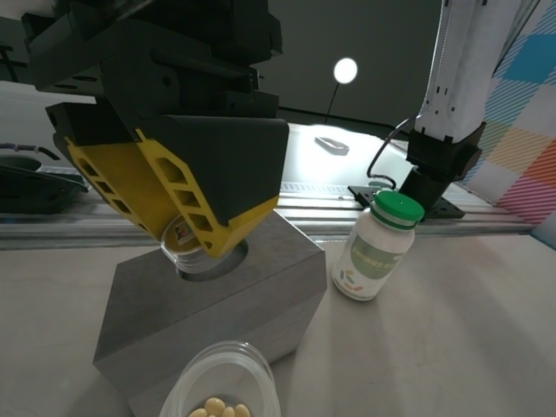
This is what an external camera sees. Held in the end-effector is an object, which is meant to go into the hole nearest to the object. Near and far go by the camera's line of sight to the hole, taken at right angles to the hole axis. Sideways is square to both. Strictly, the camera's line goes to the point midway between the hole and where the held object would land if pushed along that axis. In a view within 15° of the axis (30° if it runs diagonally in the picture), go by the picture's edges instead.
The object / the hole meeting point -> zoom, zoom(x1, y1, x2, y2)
zoom(130, 190, 260, 320)
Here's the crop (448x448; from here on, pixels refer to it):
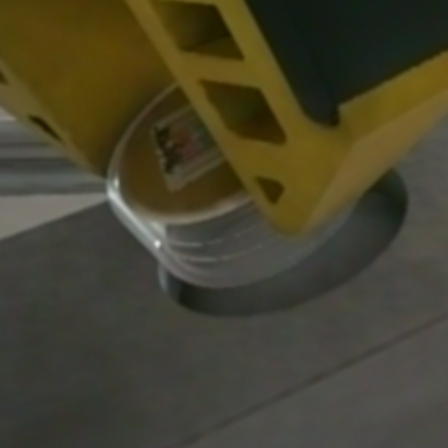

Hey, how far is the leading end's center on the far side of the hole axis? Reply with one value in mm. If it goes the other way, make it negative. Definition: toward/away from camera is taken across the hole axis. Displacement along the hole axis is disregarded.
2.1

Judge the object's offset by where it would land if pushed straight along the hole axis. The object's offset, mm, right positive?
-1.2 mm

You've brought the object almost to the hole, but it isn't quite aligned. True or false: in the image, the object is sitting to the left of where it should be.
True

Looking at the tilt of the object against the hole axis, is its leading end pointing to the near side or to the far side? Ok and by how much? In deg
far side, 10 degrees

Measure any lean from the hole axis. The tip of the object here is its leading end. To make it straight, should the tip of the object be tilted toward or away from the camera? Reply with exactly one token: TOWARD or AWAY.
TOWARD

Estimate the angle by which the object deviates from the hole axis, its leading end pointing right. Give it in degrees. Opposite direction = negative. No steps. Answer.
12

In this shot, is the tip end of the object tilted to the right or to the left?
It's tilted to the right.

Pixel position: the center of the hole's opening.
(286, 222)

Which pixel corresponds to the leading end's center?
(265, 185)

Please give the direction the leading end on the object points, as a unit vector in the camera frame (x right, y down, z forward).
[0.25, 0.71, 0.65]
